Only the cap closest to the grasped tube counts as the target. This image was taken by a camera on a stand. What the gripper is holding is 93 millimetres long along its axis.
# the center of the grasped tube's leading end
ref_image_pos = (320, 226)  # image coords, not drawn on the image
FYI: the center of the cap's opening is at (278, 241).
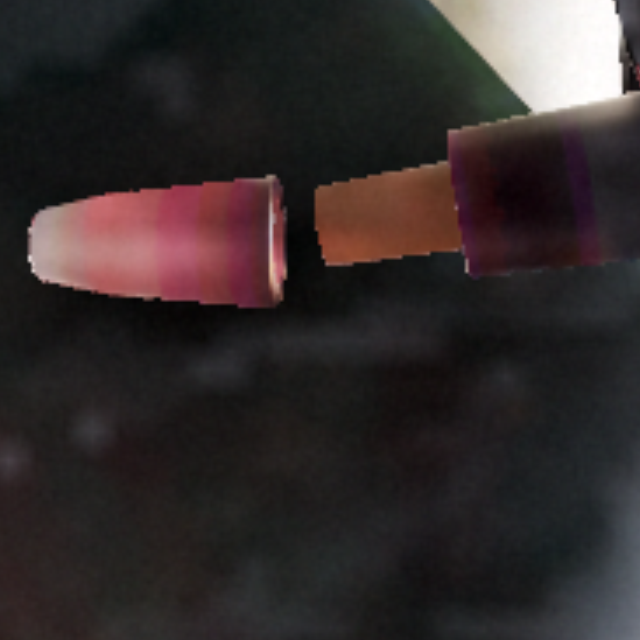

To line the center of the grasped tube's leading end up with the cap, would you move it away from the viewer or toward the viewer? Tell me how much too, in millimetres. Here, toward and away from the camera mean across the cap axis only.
Can't tell exactly from this view: somewhere between 6.0 mm toward and 10.0 mm away. A closer look or another angle would help.
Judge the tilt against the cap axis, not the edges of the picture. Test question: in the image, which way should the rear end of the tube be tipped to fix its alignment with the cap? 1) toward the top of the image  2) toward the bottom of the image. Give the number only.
2
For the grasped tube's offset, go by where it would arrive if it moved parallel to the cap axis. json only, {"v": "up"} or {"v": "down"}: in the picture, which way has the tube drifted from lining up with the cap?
{"v": "up"}
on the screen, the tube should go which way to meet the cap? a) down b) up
a
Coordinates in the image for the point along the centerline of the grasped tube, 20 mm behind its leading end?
(463, 203)
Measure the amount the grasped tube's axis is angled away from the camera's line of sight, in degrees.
83
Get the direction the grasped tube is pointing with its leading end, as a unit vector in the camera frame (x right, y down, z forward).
[-0.97, 0.16, 0.17]
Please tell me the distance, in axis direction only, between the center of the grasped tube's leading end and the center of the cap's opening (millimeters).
6.2
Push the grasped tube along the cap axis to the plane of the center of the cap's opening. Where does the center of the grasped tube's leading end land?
(276, 227)
